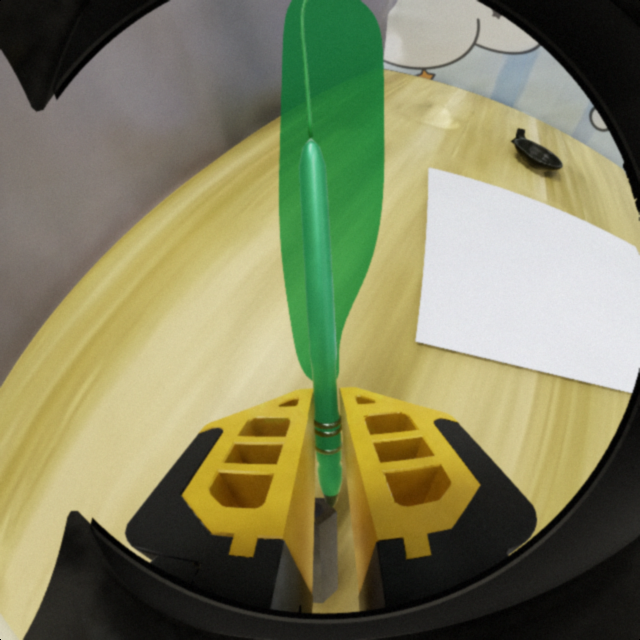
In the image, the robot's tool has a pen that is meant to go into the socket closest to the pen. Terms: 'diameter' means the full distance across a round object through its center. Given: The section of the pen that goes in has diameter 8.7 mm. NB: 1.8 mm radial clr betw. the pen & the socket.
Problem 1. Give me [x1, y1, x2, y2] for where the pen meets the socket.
[280, 410, 430, 560]
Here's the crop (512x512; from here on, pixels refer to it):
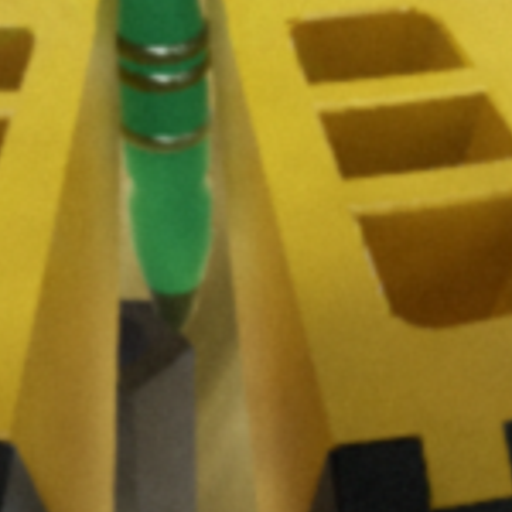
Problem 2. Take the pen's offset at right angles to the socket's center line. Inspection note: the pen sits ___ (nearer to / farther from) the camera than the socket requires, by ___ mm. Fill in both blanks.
Nearer to, 2.6 mm
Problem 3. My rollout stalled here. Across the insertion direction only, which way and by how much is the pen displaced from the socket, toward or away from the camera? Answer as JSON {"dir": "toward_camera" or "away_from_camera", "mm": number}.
{"dir": "toward_camera", "mm": 2.6}
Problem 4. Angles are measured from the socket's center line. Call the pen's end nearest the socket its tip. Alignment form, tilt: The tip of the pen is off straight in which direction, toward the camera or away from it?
The tip is off straight by 11° away from the camera.
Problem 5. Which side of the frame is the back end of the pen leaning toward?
Left
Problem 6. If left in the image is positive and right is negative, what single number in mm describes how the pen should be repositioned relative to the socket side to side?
+9.2 mm
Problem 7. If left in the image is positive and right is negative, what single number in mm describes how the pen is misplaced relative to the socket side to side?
-9.2 mm
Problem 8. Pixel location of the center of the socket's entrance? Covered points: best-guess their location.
[95, 341]
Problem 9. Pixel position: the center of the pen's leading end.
[176, 329]
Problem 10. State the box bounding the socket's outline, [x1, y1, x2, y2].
[42, 313, 149, 371]
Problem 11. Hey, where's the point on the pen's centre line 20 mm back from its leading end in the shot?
[169, 198]
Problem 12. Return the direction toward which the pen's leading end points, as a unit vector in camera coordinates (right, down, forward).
[0.06, 0.98, 0.21]
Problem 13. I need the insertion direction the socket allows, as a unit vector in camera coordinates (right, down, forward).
[0.03, 1.00, 0.01]
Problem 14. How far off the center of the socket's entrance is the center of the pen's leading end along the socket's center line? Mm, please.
3.2 mm
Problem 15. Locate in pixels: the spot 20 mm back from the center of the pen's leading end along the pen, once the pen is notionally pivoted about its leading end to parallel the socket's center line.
[173, 177]
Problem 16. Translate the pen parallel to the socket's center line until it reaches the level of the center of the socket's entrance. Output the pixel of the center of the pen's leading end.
[177, 351]
